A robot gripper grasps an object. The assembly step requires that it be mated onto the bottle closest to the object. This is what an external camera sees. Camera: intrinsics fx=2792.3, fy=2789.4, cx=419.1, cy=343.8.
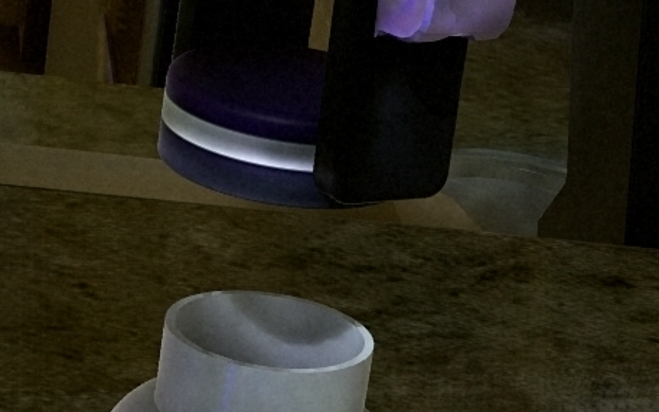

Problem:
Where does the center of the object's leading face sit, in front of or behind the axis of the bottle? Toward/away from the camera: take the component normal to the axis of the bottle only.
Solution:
In front

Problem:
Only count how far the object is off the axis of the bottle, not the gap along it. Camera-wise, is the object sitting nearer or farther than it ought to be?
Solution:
nearer

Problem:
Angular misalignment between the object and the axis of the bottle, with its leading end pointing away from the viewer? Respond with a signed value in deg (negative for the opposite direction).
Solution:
0
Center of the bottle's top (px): (270, 330)
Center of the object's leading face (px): (283, 165)
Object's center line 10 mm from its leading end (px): (292, 105)
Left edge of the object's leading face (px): (157, 147)
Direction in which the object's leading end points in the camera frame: [-0.15, 0.92, 0.37]
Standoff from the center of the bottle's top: 28.4 mm
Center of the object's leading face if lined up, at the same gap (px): (294, 164)
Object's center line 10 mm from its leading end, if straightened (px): (292, 105)
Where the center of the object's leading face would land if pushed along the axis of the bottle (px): (259, 331)
